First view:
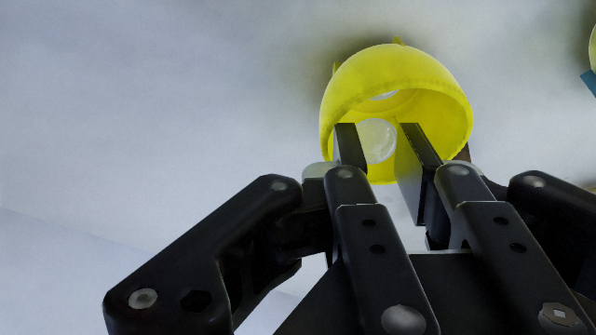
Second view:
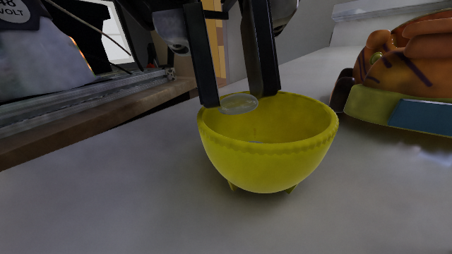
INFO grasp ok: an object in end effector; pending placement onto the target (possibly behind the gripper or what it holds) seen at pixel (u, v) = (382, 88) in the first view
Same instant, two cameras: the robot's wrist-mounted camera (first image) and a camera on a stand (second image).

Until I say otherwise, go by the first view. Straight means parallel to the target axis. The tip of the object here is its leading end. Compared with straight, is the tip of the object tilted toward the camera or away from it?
The tip is tilted 11.7° away from the camera.

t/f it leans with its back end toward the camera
true

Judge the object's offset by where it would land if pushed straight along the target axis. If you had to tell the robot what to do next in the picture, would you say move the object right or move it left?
I'd say move it right.

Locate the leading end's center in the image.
(371, 137)

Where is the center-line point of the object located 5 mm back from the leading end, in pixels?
(373, 145)

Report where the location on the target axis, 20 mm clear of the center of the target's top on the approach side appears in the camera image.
(393, 124)

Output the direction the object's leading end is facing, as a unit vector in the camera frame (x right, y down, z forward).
[-0.02, -0.65, 0.76]

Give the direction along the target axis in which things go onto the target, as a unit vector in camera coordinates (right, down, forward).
[-0.09, -0.78, 0.61]

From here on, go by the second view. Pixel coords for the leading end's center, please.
(238, 110)

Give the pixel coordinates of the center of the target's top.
(254, 146)

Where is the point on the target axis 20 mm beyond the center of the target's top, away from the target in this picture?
(255, 114)

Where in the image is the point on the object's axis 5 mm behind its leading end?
(236, 99)

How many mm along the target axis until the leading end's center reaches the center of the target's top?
24.0 mm

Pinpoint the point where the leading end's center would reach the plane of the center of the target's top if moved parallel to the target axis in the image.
(239, 150)

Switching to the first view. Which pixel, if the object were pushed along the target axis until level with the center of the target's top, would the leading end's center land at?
(360, 93)

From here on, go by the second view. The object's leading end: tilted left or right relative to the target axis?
right

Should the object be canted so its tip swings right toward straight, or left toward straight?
Left
